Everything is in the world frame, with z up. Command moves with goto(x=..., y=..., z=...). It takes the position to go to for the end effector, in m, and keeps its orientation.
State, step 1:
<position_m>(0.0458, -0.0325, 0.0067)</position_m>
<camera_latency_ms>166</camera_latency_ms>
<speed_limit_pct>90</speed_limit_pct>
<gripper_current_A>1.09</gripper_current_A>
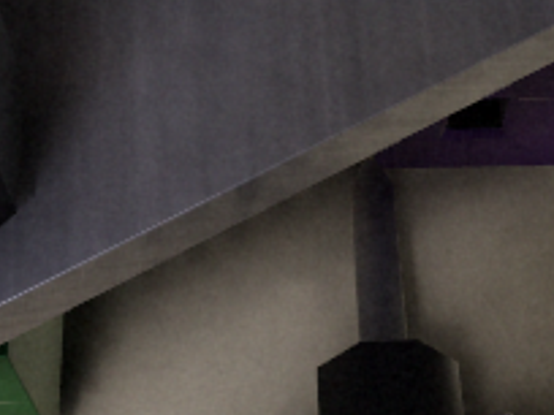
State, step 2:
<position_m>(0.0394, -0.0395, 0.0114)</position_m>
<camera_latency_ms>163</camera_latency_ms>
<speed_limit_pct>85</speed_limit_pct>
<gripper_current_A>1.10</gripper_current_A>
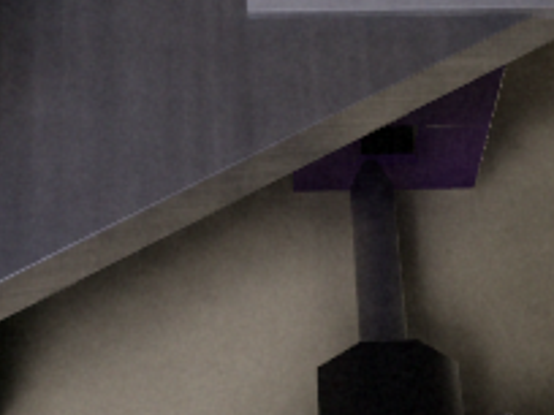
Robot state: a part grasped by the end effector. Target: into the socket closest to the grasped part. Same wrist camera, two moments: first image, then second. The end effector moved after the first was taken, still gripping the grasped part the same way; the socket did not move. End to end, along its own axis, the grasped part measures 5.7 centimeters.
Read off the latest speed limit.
85%

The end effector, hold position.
goto(x=0.0394, y=-0.0395, z=0.0114)

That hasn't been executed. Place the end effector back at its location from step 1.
goto(x=0.0458, y=-0.0325, z=0.0067)
